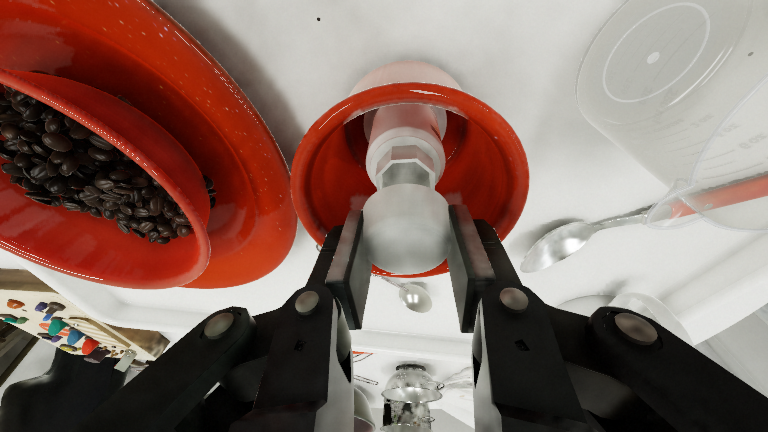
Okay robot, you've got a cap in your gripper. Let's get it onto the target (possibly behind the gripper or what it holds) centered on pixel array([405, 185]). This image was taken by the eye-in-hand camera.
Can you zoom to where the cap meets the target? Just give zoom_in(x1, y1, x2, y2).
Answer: zoom_in(300, 110, 480, 290)
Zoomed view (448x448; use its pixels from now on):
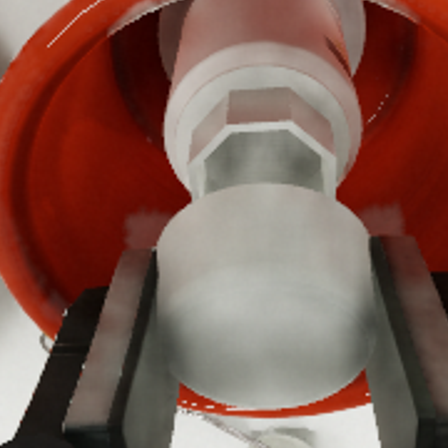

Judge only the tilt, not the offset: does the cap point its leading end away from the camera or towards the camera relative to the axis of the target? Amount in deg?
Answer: towards, 6°

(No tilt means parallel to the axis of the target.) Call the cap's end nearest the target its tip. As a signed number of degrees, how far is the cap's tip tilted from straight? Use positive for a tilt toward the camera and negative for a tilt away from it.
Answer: +6°

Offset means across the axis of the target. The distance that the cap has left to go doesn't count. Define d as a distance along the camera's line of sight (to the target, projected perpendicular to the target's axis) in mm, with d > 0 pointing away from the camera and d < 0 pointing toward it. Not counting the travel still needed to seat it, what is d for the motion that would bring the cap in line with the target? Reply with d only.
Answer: -2

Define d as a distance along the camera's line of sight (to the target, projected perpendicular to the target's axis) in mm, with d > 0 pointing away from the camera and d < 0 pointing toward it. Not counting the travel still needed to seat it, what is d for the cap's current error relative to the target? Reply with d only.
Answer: 2

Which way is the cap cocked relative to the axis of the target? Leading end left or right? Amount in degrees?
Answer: 0°

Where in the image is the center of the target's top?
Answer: x=263, y=188

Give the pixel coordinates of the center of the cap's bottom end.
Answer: x=262, y=266

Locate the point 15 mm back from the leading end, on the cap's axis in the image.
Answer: x=264, y=349

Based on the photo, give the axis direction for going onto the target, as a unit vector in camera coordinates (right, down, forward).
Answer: [0.06, -0.65, 0.76]

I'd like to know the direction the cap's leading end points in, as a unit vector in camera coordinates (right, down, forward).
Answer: [0.04, -0.73, 0.68]

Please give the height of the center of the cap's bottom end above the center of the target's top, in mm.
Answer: 18 mm

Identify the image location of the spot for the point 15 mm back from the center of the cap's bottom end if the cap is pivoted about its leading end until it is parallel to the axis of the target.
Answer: x=263, y=342

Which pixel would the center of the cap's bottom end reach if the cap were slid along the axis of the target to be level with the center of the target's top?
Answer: x=262, y=196

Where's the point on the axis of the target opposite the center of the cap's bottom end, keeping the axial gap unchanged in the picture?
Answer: x=264, y=259

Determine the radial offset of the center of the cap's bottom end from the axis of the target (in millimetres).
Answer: 2 mm
